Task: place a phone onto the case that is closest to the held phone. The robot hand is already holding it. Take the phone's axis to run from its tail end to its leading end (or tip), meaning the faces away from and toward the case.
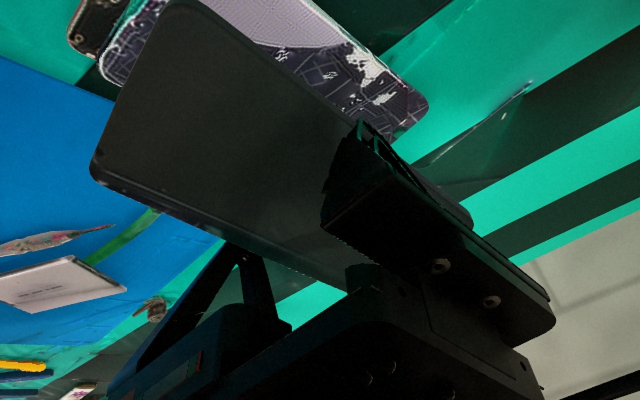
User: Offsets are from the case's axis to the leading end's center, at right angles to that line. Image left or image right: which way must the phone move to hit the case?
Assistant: Image right

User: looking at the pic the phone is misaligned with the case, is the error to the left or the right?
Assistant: to the left

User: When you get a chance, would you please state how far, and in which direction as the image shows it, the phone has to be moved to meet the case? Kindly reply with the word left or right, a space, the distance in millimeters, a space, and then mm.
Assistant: right 6 mm

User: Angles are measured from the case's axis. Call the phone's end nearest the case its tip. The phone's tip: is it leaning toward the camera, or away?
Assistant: away

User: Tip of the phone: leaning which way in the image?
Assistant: Right
